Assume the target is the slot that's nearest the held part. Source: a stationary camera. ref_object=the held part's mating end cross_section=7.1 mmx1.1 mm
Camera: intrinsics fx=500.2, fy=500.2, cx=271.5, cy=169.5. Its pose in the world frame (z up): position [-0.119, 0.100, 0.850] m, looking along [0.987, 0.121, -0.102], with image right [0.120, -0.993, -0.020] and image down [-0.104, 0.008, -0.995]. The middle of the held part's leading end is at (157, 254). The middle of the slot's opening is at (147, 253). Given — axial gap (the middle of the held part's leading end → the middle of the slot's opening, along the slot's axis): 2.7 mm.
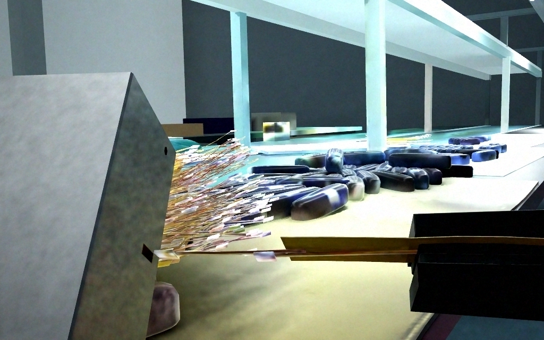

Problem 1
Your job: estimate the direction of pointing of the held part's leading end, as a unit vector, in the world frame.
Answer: [0.07, 1.00, -0.04]
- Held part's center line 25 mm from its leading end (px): (232, 254)
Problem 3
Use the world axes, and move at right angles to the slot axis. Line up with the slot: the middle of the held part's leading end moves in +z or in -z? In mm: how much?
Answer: +z, 1 mm
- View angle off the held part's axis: 66.1 degrees
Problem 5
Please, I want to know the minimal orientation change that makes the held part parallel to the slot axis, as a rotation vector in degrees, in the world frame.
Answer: [2, 0, 4]
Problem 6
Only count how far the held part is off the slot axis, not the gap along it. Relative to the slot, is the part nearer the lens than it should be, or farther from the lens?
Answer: Farther
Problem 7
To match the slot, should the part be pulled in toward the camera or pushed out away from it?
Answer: Pulled in
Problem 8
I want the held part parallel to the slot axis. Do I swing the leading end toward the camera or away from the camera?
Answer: Toward
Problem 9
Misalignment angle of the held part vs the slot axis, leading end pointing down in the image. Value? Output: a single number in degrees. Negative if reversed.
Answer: 1.1
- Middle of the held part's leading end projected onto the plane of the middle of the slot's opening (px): (149, 254)
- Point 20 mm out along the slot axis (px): (208, 254)
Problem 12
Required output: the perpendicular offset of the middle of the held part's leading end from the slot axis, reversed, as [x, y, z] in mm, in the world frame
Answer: [-1.8, 0.0, 0.9]
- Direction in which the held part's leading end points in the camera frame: [-0.98, 0.04, 0.19]
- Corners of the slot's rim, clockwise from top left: (143, 243), (153, 253), (151, 262), (142, 253)
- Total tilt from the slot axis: 4.4 degrees
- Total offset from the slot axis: 2 mm
